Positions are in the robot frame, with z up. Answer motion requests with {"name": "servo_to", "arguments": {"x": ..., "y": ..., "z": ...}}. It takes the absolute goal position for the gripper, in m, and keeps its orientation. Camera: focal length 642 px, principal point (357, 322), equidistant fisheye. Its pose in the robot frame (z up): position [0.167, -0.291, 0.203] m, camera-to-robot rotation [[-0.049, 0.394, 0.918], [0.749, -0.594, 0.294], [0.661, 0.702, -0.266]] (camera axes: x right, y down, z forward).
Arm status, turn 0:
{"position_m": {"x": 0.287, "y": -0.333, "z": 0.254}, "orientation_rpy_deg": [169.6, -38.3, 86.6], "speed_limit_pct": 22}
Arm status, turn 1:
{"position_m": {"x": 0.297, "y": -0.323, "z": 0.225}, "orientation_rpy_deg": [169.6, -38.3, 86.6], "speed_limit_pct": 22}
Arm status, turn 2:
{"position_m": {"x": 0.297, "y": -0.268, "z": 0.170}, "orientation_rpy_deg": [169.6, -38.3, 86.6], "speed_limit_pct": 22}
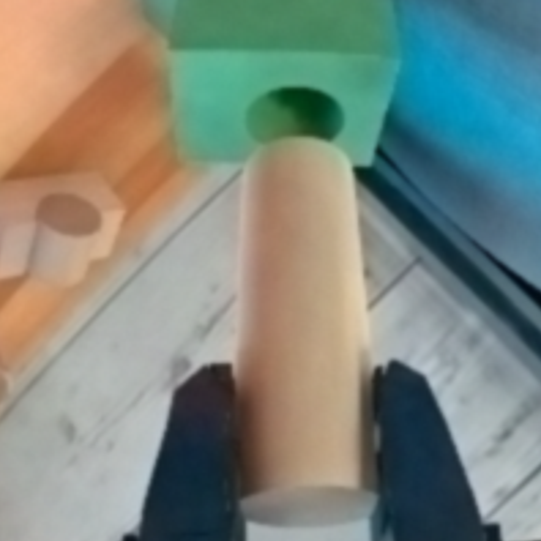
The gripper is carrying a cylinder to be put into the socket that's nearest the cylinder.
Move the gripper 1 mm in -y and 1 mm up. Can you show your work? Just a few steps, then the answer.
Now at {"x": 0.297, "y": -0.268, "z": 0.170}
Move by {"x": 0.000, "y": -0.001, "z": 0.001}
x: 0.297 + 0.000 = 0.297
y: -0.268 - 0.001 = -0.269
z: 0.170 + 0.001 = 0.171
Answer: {"name": "servo_to", "arguments": {"x": 0.297, "y": -0.269, "z": 0.171}}
